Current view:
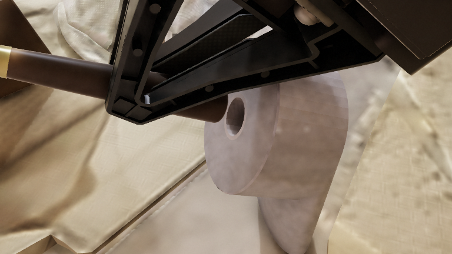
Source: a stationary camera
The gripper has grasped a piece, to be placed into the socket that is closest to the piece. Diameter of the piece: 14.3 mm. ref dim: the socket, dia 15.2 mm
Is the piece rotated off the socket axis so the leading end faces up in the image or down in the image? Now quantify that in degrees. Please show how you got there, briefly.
Leading end at [221, 104]
50 mm back along its center line: [81, 77]
If it were straight, that would be at [81, 79]
The difference has a component of 1.8 px up in the image
At about 3.13 px/mm, that's 1.8 / 3.13 = 0.6 mm
Its rear end leans asin(0.6 / 50) = 1° that way, so its leading end points down in the image
So: 1 deg down

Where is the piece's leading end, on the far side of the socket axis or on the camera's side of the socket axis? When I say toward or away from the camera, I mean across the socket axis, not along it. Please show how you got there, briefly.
Leading end at [221, 104], socket at [235, 116]
Gap along the axis ≈ 8.5 mm
Pushed straight in, it lands at [241, 108]
Its miss has a component of 4.8 px towards the camera
Scale that way ≈ 1.18 px/mm
Offset = 4.8 / 1.18 = 4.1 mm
So: Camera's side

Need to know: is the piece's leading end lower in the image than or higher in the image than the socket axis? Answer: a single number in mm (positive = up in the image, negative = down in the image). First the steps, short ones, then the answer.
Leading end at [221, 104], socket at [235, 116]
Gap along the axis ≈ 8.5 mm
Pushed straight in, it lands at [241, 108]
Its miss has a component of 9.1 px up in the image
Scale that way ≈ 2.6 px/mm
Offset = 9.1 / 2.6 = 3.5 mm
So: +3.5
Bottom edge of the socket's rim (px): [231, 135]
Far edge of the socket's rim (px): [226, 114]
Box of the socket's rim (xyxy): [226, 97, 244, 135]
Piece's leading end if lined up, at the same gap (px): [215, 113]
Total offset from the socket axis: 5.4 mm
